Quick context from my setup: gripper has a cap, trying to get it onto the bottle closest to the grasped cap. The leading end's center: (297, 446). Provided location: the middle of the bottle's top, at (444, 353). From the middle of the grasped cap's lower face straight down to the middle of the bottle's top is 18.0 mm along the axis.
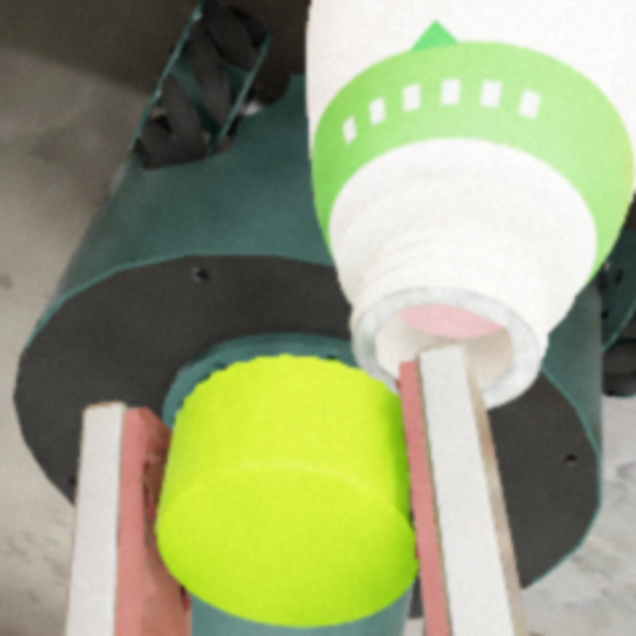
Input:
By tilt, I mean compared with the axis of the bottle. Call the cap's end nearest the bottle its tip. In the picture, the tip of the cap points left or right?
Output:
left
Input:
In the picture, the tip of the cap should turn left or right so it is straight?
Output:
right
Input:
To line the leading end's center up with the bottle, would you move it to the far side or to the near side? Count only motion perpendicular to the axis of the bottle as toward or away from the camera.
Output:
near side
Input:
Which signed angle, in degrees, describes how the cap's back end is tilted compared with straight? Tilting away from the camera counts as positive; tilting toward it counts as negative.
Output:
-7°
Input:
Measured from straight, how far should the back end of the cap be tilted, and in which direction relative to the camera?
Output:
7°, away from the camera
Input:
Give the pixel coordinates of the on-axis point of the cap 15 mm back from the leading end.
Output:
(288, 546)
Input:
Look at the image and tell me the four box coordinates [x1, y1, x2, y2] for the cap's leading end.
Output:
[174, 355, 424, 525]
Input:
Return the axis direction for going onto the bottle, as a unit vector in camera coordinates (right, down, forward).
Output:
[0.22, -0.70, 0.68]
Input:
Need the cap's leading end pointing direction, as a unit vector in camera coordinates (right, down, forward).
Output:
[0.10, -0.63, 0.77]
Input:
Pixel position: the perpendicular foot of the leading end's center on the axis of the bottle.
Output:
(429, 463)
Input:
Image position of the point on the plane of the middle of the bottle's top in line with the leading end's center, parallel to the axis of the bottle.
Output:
(323, 341)
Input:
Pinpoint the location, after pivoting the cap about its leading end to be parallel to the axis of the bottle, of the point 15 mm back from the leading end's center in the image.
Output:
(271, 552)
